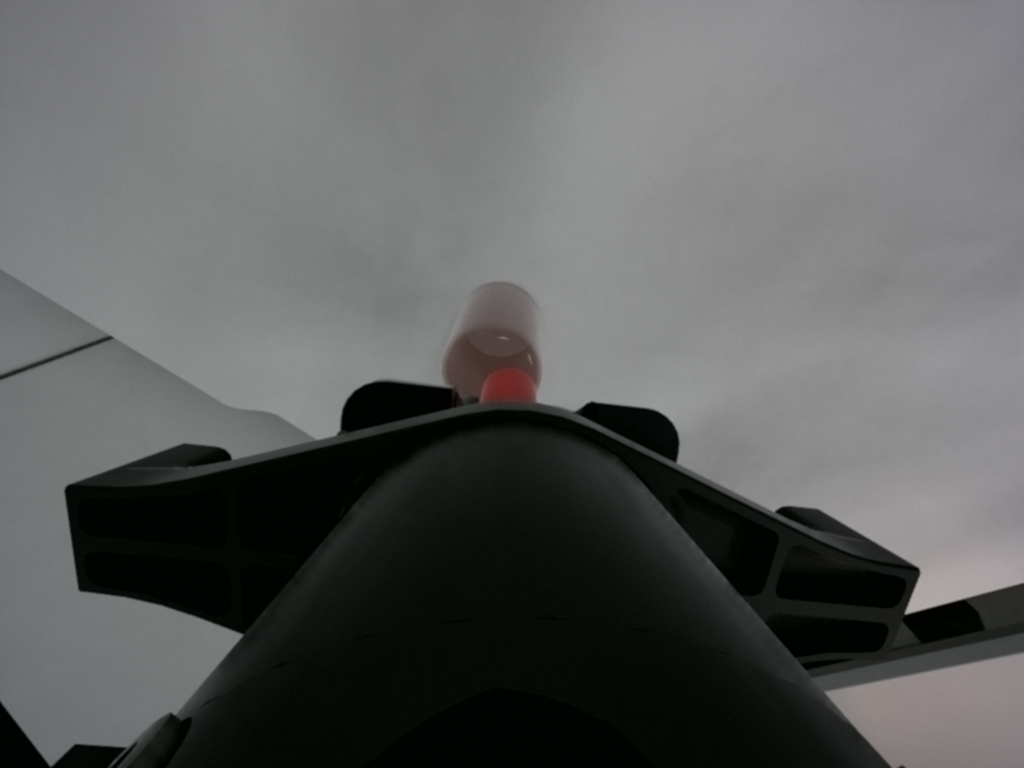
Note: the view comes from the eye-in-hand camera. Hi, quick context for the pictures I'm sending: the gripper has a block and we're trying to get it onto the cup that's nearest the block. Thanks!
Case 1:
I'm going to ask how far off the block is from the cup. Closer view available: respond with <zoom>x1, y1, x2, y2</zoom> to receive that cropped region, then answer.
<zoom>390, 270, 600, 480</zoom>
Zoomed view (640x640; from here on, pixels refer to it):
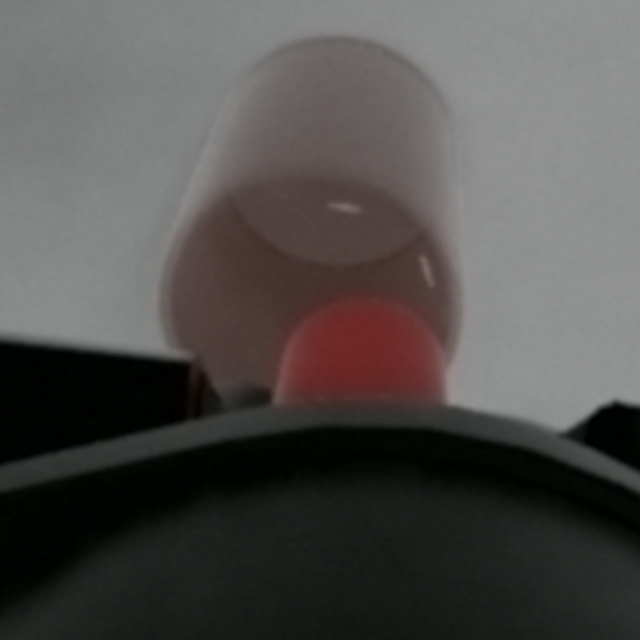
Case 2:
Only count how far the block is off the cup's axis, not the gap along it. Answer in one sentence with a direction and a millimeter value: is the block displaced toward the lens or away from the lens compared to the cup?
It is displaced 4 mm toward the lens.
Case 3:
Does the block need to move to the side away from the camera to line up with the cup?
Yes
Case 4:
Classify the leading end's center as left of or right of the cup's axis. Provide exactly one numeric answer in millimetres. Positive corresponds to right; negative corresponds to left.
11
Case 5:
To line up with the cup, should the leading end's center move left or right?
Left
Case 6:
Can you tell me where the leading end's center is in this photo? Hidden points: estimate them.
(364, 369)
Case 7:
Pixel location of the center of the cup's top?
(308, 329)
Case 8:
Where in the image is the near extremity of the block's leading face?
(374, 298)
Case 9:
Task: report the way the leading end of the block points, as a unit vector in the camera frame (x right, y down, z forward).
[0.03, -0.50, 0.87]
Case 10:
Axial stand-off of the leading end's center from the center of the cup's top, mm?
18 mm
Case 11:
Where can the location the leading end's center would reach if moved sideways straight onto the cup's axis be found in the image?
(299, 380)
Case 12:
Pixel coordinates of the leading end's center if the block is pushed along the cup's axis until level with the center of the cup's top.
(367, 319)
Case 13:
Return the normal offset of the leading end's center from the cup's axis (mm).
12 mm
